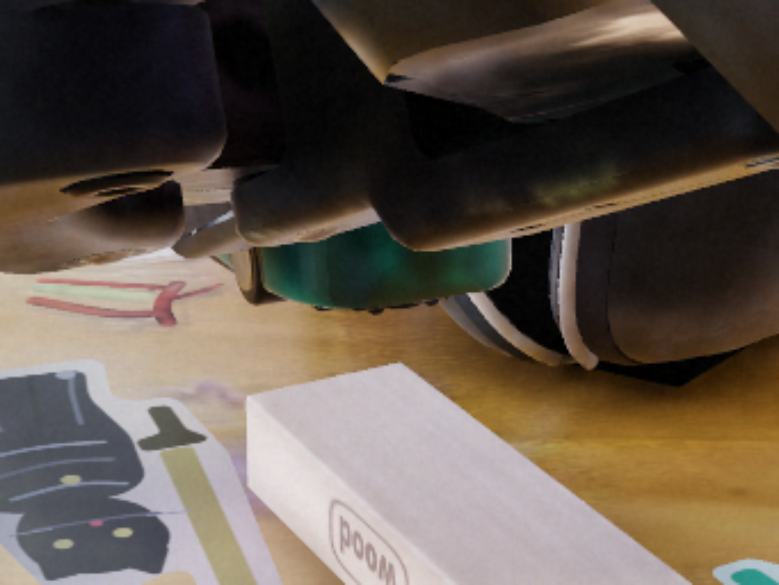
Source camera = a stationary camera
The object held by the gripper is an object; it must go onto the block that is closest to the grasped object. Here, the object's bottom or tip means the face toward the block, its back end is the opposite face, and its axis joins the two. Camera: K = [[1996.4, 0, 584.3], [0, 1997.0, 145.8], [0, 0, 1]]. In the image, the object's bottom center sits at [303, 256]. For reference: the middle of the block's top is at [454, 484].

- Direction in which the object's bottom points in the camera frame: [0.04, 0.98, 0.18]
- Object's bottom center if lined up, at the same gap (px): [457, 221]
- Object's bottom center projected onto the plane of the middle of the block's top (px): [306, 531]

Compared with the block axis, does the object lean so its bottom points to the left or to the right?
Right

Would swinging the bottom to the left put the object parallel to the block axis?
Yes

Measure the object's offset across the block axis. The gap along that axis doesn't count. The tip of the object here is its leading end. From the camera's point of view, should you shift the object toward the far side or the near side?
The far side

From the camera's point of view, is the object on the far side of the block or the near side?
The near side

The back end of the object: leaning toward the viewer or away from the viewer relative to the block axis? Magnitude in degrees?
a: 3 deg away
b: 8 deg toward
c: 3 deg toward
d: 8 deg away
d

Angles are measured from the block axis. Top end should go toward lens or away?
toward

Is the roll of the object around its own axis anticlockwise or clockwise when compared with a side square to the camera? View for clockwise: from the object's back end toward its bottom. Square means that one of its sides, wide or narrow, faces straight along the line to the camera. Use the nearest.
Anticlockwise

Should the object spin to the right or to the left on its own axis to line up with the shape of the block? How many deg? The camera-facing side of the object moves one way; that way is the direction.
5 deg right
